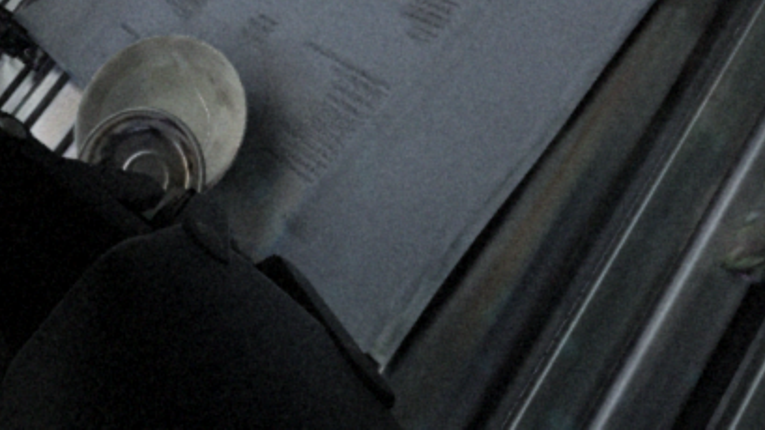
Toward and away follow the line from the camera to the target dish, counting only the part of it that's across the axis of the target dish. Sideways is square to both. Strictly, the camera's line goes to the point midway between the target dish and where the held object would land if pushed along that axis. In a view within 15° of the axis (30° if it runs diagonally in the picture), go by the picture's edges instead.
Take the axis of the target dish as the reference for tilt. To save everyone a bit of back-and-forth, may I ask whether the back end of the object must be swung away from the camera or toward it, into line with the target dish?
Away
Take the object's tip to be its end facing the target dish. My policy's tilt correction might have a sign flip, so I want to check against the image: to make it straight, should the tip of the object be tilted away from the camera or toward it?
The tip should be tilted toward the camera.
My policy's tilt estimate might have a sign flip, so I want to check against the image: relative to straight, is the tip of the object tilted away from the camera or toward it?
The tip is tilted away from the camera.
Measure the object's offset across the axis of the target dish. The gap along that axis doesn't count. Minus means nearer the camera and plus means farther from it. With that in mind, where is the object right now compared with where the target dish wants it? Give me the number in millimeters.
-17.7 mm
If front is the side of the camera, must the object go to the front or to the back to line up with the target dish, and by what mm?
To the back, 17.7 mm.
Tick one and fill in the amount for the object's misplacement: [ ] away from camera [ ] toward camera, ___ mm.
Toward camera, 17.7 mm
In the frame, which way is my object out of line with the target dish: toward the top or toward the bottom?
bottom
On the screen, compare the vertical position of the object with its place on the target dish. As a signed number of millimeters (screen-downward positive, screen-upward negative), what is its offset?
+29.3 mm
